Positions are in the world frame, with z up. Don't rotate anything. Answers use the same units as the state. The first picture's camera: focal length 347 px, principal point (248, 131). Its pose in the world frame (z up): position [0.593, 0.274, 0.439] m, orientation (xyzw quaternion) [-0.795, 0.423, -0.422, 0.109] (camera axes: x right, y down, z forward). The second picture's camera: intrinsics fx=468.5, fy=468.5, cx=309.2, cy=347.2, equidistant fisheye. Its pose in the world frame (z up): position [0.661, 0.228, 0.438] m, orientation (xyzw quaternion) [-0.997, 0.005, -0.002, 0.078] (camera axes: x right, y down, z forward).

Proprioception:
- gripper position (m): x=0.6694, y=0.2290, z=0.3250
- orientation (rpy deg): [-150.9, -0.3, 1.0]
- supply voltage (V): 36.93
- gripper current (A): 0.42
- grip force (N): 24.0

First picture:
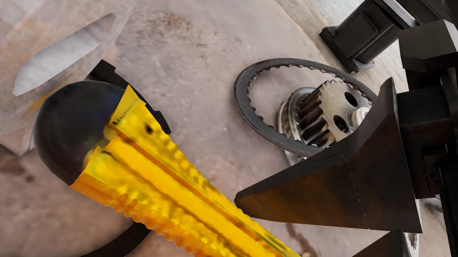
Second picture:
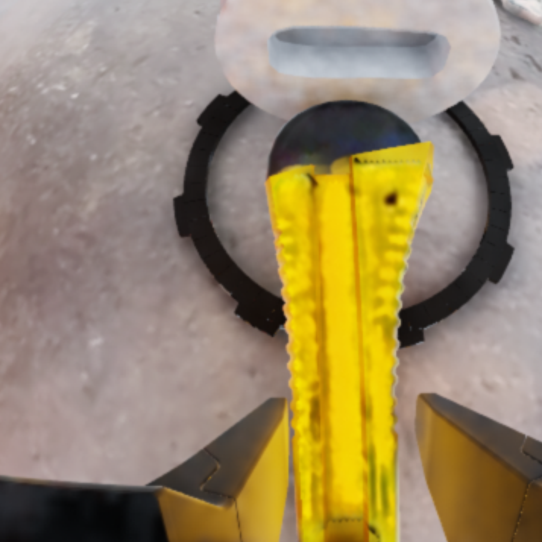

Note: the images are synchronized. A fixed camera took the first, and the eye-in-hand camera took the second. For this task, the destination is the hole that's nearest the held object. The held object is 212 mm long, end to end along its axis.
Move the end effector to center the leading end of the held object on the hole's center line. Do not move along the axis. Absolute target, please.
x=0.6716, y=0.2290, z=0.3459
